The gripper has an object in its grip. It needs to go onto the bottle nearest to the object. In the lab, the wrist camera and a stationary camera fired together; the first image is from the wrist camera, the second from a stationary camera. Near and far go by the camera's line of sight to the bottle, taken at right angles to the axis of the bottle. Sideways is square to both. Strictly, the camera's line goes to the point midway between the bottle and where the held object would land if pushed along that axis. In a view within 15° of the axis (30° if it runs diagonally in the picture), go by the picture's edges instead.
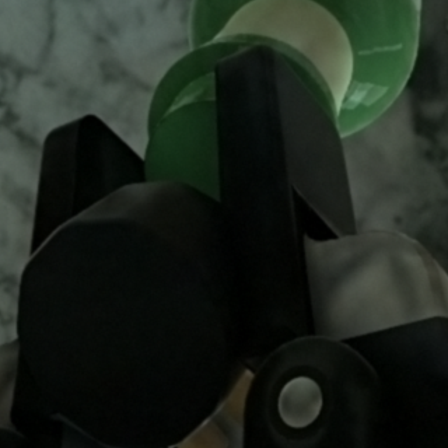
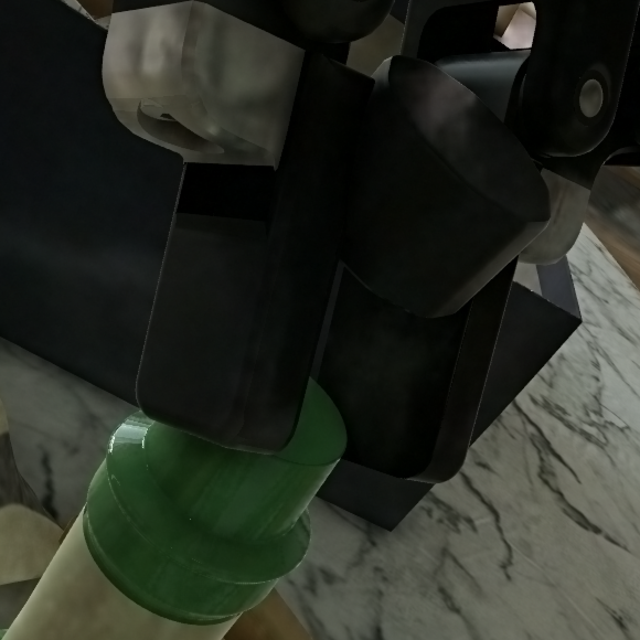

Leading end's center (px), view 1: (172, 281)
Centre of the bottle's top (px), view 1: (217, 175)
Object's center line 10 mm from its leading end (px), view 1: (135, 318)
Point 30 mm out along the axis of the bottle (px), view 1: (153, 286)
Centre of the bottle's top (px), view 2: (274, 401)
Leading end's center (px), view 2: (379, 237)
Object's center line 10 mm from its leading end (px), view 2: (441, 170)
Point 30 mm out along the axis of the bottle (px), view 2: (420, 191)
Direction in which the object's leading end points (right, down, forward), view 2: [-0.61, 0.54, 0.59]
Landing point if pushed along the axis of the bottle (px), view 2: (276, 385)
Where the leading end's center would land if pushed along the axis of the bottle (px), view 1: (216, 200)
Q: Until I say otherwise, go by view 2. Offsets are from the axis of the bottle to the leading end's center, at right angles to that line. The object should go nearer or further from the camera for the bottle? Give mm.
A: Nearer, 3.3 mm.
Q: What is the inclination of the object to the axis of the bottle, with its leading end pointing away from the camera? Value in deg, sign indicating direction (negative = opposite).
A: +3
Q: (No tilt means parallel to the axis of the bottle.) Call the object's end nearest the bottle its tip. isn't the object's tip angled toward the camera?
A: no
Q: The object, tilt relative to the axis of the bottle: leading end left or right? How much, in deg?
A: 8° left
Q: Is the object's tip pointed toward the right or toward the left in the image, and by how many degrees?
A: Toward the left, 8°
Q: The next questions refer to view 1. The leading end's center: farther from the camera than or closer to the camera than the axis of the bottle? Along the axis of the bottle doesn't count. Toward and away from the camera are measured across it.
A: Farther
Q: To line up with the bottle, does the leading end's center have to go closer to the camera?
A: Yes
